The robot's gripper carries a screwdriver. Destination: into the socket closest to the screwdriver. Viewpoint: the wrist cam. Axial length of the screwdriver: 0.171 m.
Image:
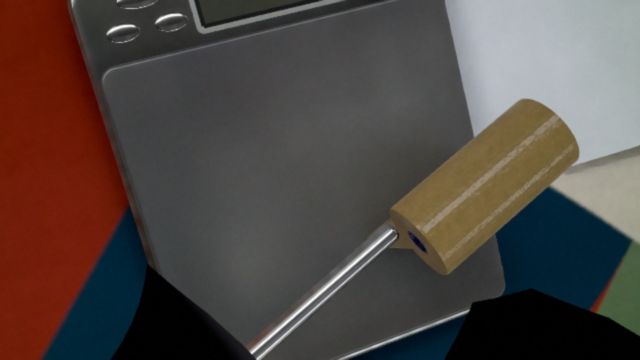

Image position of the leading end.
[394, 228]

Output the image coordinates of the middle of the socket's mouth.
[417, 242]

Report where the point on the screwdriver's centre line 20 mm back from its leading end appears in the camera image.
[324, 290]

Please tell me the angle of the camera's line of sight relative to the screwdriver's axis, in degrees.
78.7

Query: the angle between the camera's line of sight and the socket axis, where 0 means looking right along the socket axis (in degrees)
78.3

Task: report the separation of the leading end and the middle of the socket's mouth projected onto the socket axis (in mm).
1.5

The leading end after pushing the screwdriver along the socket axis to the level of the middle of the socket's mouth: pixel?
[399, 224]

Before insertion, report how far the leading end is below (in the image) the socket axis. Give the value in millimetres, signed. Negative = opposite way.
-5.3

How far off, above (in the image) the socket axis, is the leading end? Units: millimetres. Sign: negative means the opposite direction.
+5.3

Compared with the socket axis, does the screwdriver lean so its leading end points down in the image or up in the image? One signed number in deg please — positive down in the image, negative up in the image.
-1.1
